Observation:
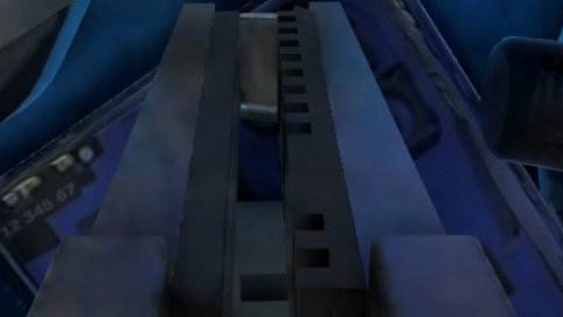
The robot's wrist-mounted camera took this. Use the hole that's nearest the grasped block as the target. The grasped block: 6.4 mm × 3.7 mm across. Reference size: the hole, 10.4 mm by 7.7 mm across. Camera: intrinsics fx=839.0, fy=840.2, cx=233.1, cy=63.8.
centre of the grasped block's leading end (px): (262, 118)
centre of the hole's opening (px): (283, 286)
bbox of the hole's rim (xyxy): [239, 272, 329, 301]
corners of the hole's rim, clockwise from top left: (239, 274), (323, 272), (329, 299), (239, 301)
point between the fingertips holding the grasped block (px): (262, 55)
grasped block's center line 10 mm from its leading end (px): (262, 36)
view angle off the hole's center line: 66°
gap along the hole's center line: 19.8 mm
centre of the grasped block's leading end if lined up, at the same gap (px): (279, 125)
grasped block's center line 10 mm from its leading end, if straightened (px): (260, 36)
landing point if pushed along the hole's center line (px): (266, 274)

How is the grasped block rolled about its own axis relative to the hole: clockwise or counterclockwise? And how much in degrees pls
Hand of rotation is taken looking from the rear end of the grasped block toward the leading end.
clockwise, 11°

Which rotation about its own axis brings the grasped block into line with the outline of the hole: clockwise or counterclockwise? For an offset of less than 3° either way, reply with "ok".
counterclockwise

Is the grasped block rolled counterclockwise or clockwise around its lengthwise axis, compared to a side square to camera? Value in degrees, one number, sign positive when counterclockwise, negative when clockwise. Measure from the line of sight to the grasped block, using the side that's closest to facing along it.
-9

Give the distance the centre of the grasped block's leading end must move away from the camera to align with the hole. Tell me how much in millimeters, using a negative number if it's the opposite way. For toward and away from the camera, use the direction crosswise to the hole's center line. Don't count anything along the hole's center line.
-3.7

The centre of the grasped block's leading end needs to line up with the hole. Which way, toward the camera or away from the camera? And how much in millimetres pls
toward, 3.7 mm

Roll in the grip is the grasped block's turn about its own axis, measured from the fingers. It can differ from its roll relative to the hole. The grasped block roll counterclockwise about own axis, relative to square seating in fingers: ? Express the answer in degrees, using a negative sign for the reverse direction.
-10
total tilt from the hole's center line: 2°
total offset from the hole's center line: 4.2 mm
